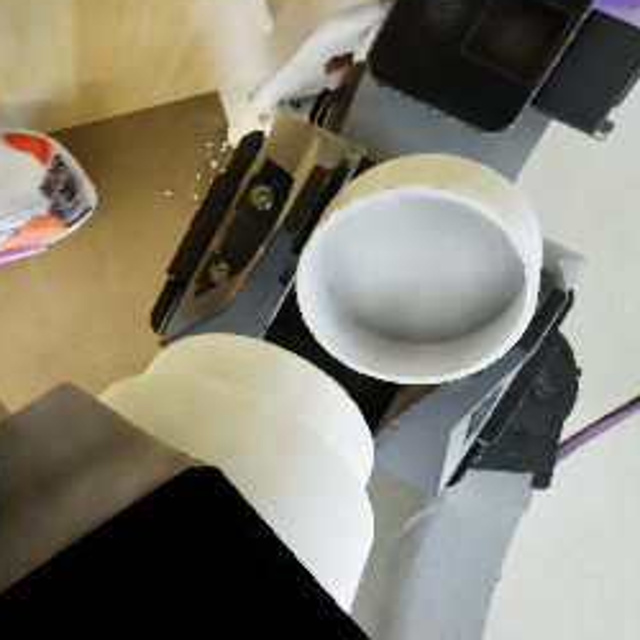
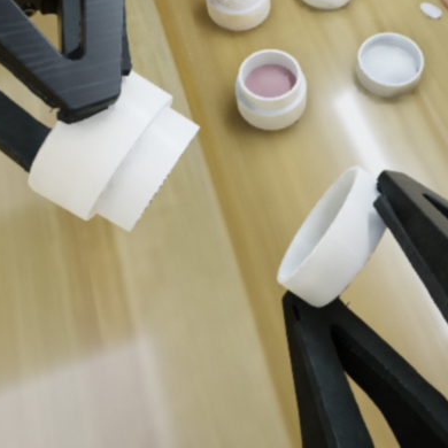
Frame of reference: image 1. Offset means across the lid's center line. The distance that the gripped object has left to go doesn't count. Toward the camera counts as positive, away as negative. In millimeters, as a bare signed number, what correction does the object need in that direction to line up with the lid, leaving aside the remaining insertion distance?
1.3
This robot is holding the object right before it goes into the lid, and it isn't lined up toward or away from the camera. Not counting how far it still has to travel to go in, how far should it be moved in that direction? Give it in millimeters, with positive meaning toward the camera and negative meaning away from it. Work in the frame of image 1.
+1.3 mm
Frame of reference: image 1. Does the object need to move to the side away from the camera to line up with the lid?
No
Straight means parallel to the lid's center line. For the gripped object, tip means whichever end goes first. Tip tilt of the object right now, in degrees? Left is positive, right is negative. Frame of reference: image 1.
-2°
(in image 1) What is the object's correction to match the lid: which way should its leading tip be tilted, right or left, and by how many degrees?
Left, 2 degrees
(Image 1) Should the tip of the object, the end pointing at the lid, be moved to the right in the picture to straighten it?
No
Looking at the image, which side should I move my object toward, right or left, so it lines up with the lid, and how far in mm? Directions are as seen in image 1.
Right, 12.0 mm
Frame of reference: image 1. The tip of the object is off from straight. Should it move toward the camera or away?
away
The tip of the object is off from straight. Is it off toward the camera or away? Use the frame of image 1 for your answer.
toward
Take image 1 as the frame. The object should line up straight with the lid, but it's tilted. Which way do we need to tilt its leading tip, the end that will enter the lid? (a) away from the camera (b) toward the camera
a
